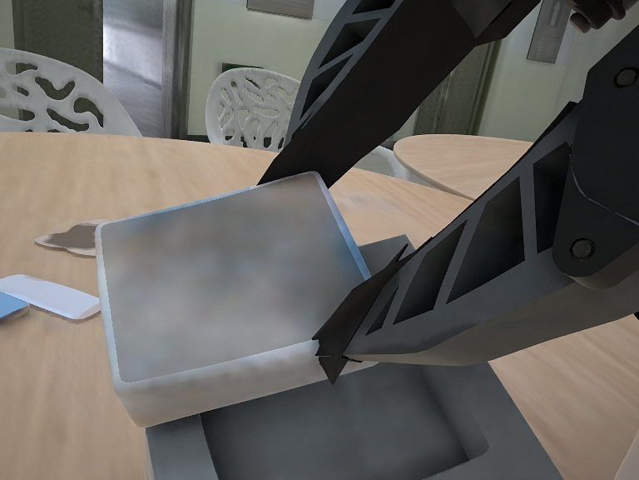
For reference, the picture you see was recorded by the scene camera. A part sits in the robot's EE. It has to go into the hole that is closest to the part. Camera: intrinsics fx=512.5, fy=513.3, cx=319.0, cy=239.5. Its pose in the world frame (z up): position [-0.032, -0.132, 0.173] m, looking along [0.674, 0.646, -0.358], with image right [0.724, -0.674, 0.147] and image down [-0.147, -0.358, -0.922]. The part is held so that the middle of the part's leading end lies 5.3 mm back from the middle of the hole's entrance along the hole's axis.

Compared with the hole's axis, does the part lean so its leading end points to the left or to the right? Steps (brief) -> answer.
Leading end at (240, 317)
20 mm back along its center line: (230, 271)
If it were straight, that would be at (236, 273)
The difference has a component of 6.9 px to the left
At about 4.14 px/mm, that's 6.9 / 4.14 = 1.7 mm
Its tail end leans asin(1.7 / 20) = 5° that way, so its leading end points to the right
Answer: Right
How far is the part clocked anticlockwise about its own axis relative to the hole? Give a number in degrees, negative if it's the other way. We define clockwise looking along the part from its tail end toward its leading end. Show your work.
Across its leading end, its midline runs from (123, 349) to (348, 288)
Matched to the hole, that would run from (124, 356) to (345, 283)
So it's rolled about 4° clockwise
Answer: -4
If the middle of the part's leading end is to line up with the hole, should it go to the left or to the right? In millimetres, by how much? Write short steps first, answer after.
Leading end at (240, 317), hole at (329, 395)
Gap along the axis ≈ 5.3 mm
Pushed straight in, it lands at (241, 327)
Its miss has a component of 89.7 px to the left
Scale that way ≈ 3.72 px/mm
Offset = 89.7 / 3.72 = 24.1 mm
Answer: 24.1 mm right
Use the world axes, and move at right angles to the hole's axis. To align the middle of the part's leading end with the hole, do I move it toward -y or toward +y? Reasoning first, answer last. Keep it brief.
Move to the right ≈ 24.1 mm, along [0.76, -0.64, 0.10]
Move away from the viewer ≈ -19.6 mm, along [0.54, 0.71, 0.46]
y: 24.1 × -0.64 + -19.6 × 0.71 = -29.3 mm
Answer: -y
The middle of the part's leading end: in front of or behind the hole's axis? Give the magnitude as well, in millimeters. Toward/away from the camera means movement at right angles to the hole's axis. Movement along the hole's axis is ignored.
19.6 mm behind
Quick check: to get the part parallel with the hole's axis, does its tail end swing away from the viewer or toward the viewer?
Toward
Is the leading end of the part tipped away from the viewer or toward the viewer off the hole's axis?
Toward
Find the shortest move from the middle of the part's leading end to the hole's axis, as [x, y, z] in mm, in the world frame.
[7.8, -29.3, -6.7]
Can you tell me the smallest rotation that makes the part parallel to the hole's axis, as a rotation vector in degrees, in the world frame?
[4, 2, 2]
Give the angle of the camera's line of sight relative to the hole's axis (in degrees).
24
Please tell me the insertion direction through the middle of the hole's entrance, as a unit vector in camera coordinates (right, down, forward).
[-0.07, 0.65, 0.76]
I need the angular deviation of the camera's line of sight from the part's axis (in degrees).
35
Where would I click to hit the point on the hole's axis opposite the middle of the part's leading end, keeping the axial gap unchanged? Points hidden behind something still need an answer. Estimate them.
(331, 386)
